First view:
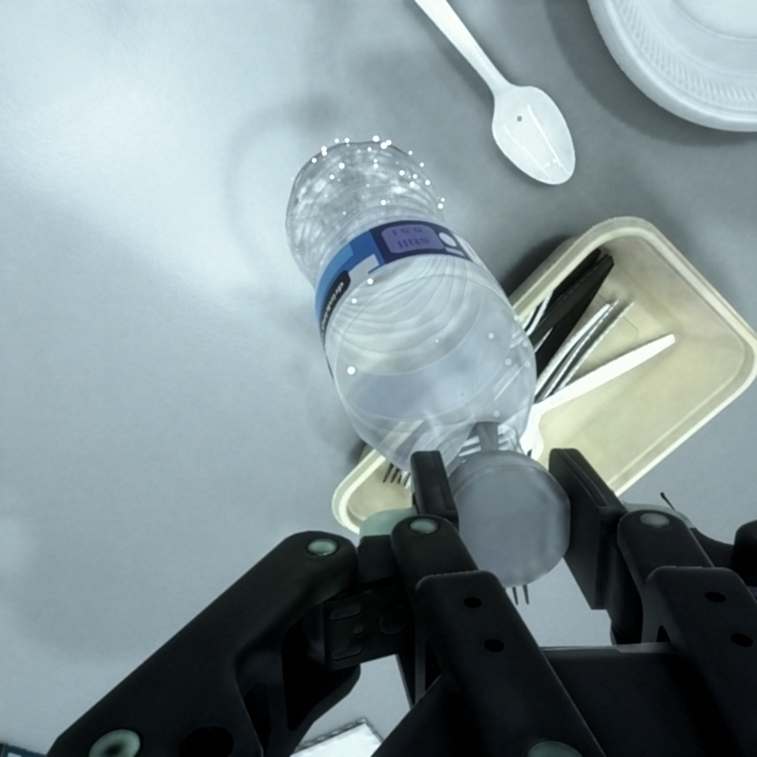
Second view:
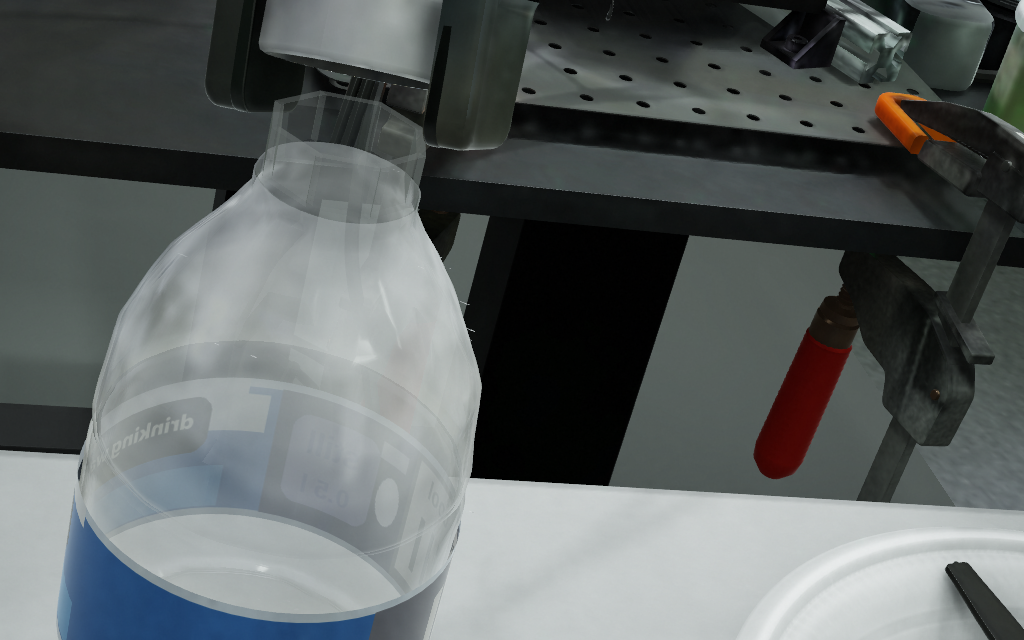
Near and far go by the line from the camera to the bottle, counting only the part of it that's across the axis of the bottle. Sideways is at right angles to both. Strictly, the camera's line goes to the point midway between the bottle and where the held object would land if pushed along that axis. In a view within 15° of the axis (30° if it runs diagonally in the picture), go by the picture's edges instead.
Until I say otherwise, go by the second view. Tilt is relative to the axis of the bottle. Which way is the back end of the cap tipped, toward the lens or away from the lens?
Away from the lens

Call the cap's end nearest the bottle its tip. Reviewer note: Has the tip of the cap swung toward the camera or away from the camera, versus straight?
The tip has swung 26° toward the camera.

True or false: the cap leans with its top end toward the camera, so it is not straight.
False
